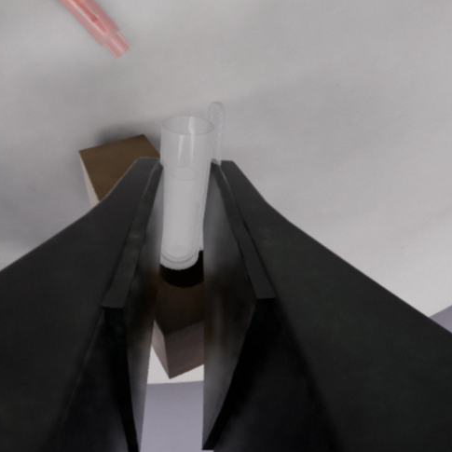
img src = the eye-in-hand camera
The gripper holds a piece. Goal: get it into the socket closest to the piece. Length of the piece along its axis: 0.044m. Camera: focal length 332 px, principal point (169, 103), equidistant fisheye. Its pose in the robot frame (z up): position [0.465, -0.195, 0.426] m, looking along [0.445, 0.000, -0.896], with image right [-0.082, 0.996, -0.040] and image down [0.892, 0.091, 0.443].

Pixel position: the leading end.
(182, 253)
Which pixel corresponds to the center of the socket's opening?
(190, 263)
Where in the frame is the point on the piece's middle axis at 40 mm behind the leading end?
(195, 121)
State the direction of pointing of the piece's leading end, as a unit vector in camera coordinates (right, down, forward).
[-0.05, 0.95, 0.31]
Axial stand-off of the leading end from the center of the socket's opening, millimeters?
1.6 mm
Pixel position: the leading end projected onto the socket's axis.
(190, 259)
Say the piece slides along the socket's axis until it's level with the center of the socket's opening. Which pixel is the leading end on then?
(182, 256)
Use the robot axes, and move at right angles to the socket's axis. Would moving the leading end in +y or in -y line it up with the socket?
+y
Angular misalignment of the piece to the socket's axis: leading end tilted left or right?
Left
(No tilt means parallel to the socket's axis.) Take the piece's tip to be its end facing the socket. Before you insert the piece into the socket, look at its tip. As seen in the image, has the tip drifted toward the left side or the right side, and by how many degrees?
The left side, 5 degrees
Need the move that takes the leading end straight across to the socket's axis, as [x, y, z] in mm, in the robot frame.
[-0.2, 2.1, 2.3]
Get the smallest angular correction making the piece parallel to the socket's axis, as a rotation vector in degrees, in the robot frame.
[-1, 8, 5]
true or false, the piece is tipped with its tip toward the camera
true
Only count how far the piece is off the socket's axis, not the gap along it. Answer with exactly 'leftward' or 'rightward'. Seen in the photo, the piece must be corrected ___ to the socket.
rightward
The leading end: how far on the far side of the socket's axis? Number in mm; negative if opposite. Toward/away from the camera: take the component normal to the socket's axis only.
+2.3
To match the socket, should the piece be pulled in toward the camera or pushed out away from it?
Pulled in
